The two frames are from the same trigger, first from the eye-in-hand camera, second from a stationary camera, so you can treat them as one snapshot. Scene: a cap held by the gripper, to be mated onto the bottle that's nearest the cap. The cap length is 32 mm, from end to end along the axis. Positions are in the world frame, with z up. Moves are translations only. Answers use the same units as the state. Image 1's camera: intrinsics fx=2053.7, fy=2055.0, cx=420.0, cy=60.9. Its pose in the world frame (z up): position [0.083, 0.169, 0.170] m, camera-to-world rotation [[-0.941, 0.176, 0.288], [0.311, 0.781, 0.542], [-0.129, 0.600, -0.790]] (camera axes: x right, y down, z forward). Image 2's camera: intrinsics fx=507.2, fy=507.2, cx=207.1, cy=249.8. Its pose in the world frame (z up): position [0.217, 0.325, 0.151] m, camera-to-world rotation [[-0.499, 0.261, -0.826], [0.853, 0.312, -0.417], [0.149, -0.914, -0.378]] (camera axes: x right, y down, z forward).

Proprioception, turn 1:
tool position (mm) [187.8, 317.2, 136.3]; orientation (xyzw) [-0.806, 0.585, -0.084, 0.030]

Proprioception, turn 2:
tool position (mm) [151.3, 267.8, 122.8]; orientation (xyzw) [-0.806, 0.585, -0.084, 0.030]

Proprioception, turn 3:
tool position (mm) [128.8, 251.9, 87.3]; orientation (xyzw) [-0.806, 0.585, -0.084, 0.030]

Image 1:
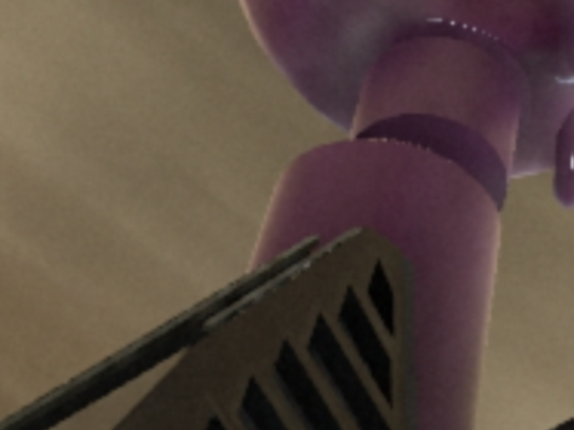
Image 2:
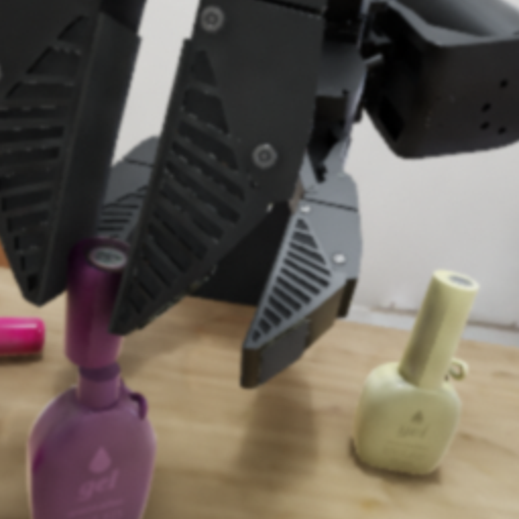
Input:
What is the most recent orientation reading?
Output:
[-0.806, 0.585, -0.084, 0.030]

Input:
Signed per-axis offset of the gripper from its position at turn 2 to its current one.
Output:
[-22.5, -15.9, -35.5]
